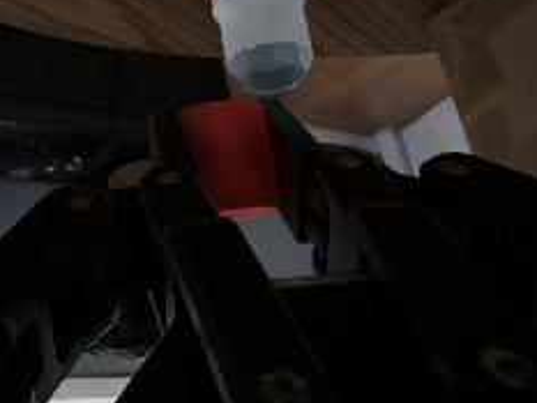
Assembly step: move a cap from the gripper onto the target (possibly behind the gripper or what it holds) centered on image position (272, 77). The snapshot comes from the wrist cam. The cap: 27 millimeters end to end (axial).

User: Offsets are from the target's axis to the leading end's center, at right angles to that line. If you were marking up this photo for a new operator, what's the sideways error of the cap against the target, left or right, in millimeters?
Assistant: Left, 16.5 mm
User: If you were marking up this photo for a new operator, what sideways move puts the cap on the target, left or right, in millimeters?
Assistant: Right, 16.5 mm
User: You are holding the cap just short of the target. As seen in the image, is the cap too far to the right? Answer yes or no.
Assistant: No
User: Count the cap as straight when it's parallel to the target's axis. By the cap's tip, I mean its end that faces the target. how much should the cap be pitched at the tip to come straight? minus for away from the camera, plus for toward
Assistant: -9.4°
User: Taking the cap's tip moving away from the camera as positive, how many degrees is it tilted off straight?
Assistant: -9.4°
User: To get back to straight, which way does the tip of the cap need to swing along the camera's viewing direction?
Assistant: Away from the camera
